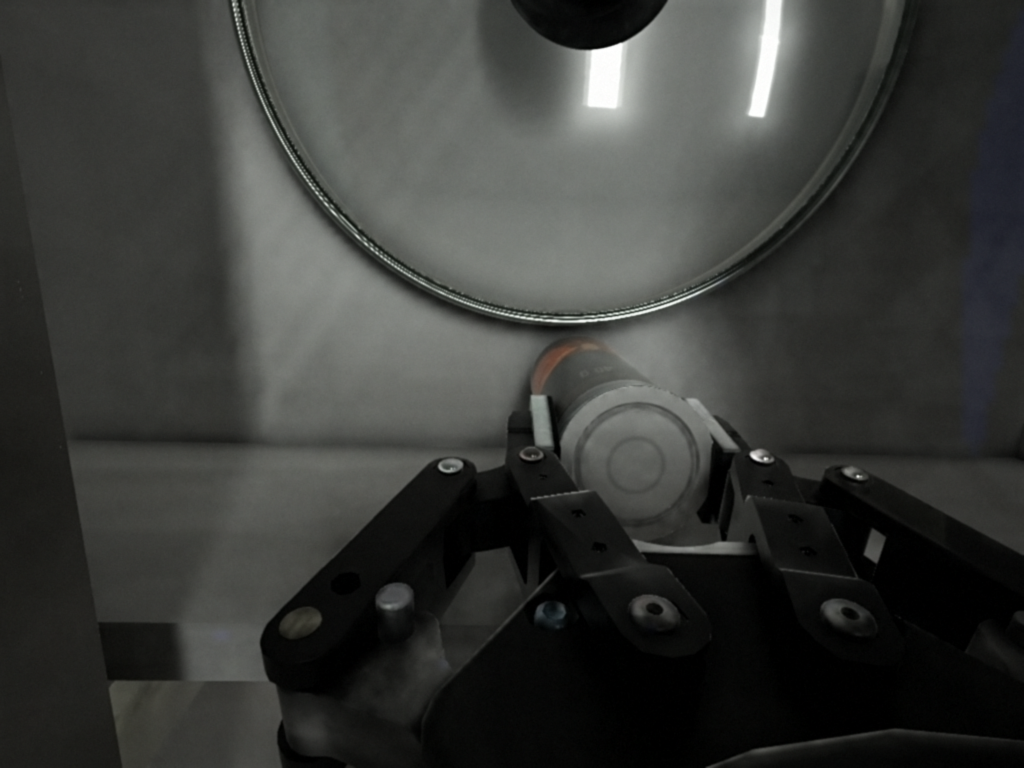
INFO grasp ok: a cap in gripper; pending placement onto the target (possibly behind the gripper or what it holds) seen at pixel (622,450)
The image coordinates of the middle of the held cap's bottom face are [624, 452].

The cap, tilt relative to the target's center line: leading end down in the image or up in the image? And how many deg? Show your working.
Leading end at [624, 452]
10 mm back along its center line: [633, 462]
If it were straight, that would be at [633, 466]
The difference has a component of 4.1 px up in the image
At about 3.66 px/mm, that's 4.1 / 3.66 = 1.1 mm
Its rear end leans asin(1.1 / 10) = 6° that way, so its leading end points down in the image
=> 6 degrees down
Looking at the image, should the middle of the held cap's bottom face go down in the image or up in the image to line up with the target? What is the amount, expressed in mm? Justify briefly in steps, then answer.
Leading end at [624, 452], target at [622, 450]
Gap along the axis ≈ 2.9 mm
Pushed straight on, it lands at [621, 449]
Its miss has a component of 0.9 px up in the image
Scale that way ≈ 3.38 px/mm
Offset = 0.9 / 3.38 = 0.3 mm
=> 0.3 mm down
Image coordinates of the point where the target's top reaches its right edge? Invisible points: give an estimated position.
[694, 449]
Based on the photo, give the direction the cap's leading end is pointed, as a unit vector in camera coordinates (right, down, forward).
[-0.03, -0.12, 0.99]
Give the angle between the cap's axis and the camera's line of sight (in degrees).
19
